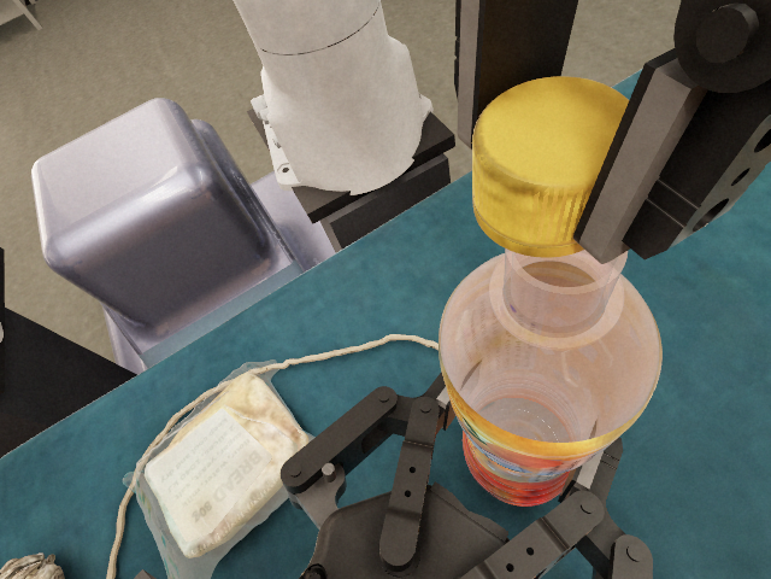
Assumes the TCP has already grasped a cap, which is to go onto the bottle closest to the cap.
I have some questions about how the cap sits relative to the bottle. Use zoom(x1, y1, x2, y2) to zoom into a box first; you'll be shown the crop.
zoom(410, 40, 720, 350)
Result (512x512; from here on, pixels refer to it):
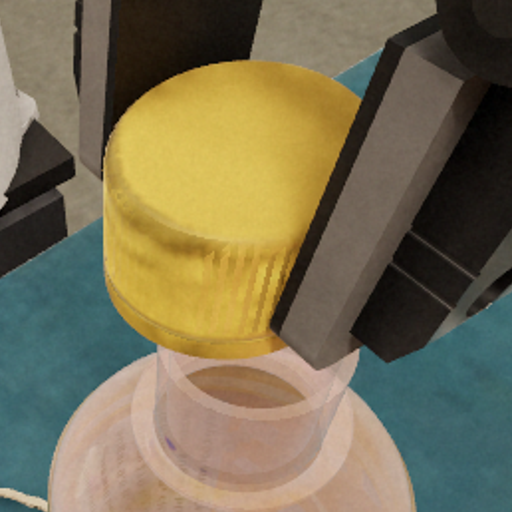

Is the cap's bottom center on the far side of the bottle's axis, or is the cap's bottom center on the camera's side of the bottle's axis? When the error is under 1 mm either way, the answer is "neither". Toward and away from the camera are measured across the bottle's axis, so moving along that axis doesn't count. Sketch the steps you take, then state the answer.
Bottom at x=220, y=263, bottle at x=255, y=338
Gap along the axis ≈ 5.8 mm
Pushed straight on, it lands at x=216, y=291
Its miss has a component of 41.3 px away from the camera
Scale that way ≈ 5.87 px/mm
Offset = 41.3 / 5.87 = 7.0 mm
Answer: far side

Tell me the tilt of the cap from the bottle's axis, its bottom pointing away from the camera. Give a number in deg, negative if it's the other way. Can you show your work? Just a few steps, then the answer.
If it were straight, the cap would be seen about 41° from end-on
It's seen about 40° from end-on
Its top leans 41 - 40 = 1° towards the camera, so its bottom points away from the camera
Answer: 1

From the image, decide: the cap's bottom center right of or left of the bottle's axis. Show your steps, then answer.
Bottom at x=220, y=263, bottle at x=255, y=338
Gap along the axis ≈ 5.8 mm
Pushed straight on, it lands at x=216, y=291
Its miss has a component of 47.5 px left
Scale that way ≈ 7.72 px/mm
Offset = 47.5 / 7.72 = 6.2 mm
Answer: left

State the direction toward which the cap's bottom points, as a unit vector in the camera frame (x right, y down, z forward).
[0.19, 0.48, 0.85]

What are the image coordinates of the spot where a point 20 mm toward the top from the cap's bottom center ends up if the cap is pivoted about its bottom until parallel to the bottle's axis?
x=239, y=141

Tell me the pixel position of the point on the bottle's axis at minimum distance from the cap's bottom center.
x=261, y=311
